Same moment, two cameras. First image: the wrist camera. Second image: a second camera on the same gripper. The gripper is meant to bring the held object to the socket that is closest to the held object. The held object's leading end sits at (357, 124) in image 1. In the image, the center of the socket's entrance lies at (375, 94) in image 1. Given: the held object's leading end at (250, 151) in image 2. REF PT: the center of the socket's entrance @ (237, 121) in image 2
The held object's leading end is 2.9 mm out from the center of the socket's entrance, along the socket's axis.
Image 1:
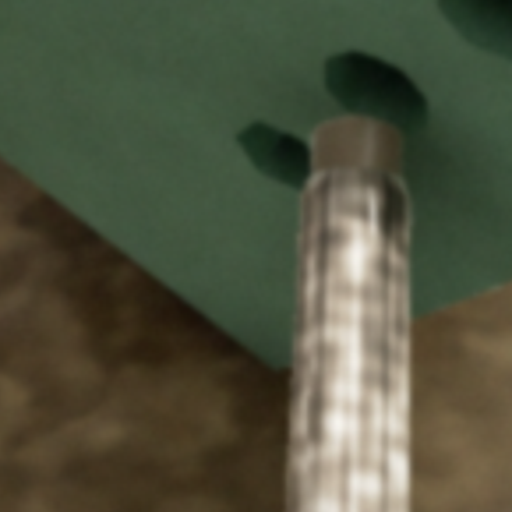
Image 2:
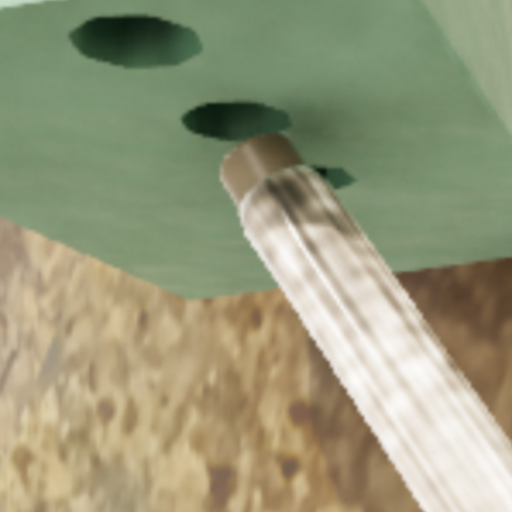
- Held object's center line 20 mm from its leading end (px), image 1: (351, 330)
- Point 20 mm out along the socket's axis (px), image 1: (274, 254)
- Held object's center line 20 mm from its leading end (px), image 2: (347, 296)
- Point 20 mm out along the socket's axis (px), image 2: (247, 302)
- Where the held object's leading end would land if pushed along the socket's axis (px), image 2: (248, 126)
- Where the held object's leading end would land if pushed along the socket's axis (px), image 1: (370, 103)
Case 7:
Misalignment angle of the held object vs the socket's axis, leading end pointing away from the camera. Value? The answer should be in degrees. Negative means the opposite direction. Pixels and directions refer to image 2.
13
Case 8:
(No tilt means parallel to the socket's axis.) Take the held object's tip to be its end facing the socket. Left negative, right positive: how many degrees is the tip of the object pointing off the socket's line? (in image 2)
-26°
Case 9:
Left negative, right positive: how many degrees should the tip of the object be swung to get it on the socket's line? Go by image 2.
26°
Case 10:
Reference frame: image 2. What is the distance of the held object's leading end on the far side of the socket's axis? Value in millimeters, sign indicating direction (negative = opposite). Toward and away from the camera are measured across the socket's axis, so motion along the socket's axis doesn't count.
1.4
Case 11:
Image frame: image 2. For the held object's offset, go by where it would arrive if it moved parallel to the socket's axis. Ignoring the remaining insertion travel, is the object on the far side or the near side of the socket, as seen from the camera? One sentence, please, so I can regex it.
It is on the far side.
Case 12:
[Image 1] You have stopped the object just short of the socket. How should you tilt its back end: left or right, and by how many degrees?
Left, 28°
